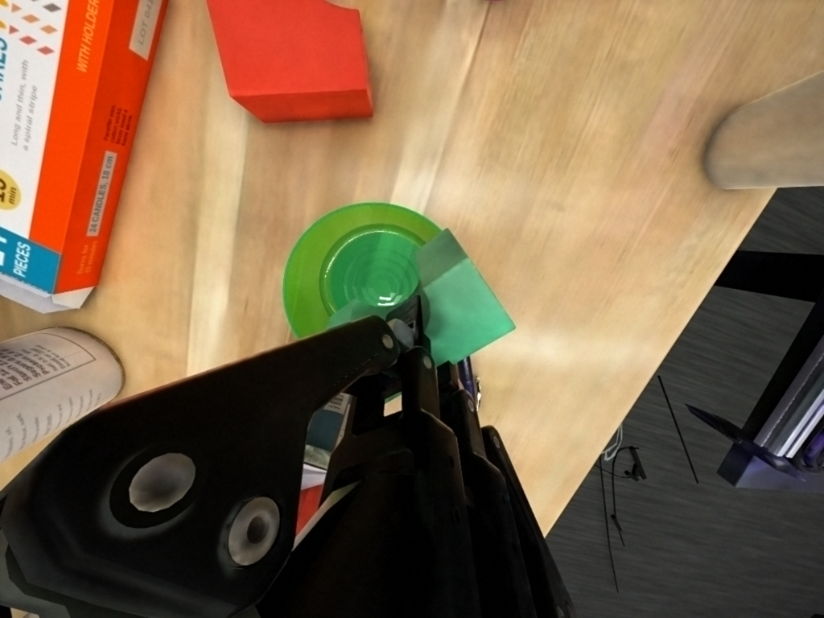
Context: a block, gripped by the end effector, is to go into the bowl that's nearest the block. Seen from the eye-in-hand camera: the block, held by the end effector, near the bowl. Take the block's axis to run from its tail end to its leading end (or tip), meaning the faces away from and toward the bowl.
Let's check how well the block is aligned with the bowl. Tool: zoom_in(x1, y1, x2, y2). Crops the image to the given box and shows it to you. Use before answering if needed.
zoom_in(220, 80, 620, 480)
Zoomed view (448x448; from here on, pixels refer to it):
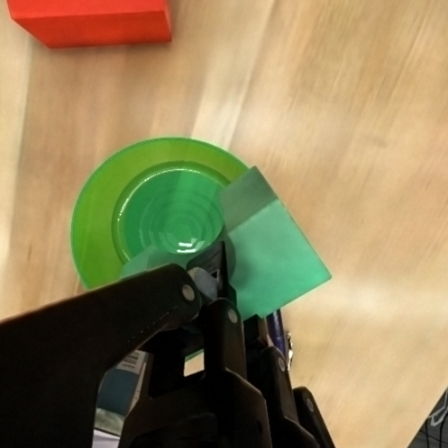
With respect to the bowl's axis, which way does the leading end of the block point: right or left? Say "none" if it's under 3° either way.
none
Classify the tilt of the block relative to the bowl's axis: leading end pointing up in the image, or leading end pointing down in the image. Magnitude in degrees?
15° up
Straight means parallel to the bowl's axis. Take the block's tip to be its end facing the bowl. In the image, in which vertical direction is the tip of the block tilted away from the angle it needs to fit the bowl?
Up
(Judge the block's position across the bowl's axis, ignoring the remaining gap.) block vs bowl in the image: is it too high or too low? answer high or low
high
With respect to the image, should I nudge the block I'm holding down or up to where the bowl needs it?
down
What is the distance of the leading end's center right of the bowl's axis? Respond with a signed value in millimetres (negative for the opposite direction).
18.1
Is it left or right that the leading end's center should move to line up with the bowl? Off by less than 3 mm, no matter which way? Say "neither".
Left
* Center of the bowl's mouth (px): (177, 248)
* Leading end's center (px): (210, 247)
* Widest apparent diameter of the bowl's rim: 206 px
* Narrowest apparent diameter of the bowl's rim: 195 px
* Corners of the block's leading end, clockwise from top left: (123, 265), (254, 163), (300, 229), (177, 309)
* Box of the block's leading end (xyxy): [123, 163, 300, 309]
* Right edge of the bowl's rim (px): (278, 247)
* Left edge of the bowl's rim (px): (73, 250)
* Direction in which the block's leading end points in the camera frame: [-0.07, -0.54, 0.84]
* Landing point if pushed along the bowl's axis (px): (208, 232)
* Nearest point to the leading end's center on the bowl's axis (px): (171, 267)
